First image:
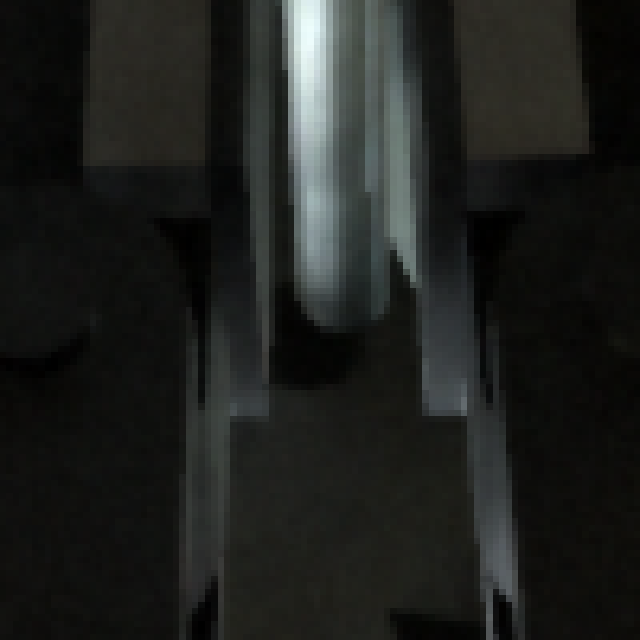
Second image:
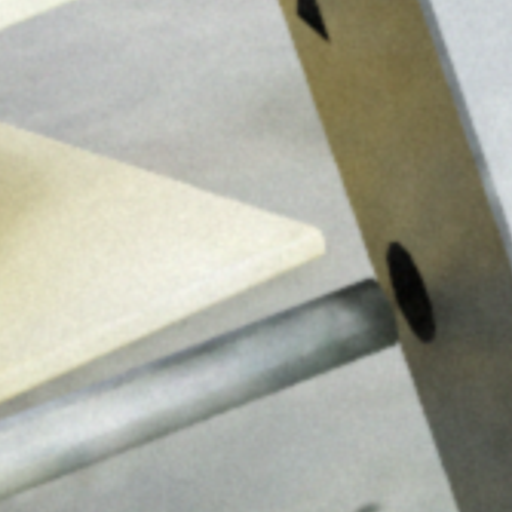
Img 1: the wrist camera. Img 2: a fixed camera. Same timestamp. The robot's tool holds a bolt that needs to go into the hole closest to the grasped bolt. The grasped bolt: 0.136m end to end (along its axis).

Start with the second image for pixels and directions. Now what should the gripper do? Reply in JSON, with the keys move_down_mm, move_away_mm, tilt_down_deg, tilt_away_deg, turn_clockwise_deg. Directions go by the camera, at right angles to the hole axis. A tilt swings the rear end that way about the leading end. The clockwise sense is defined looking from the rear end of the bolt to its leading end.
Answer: {"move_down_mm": -0.6, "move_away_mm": -3.0, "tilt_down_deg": -1, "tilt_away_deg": -1, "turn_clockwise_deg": 0}
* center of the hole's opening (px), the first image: (304, 333)
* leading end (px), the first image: (343, 294)
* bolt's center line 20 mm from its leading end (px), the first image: (336, 80)
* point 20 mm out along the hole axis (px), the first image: (292, 127)
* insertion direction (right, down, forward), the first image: [0.05, 0.75, 0.66]
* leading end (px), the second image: (382, 311)
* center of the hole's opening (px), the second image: (410, 292)
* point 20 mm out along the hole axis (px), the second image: (170, 382)
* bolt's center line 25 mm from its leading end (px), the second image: (85, 427)
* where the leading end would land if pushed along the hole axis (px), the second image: (402, 303)
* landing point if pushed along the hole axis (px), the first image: (344, 310)
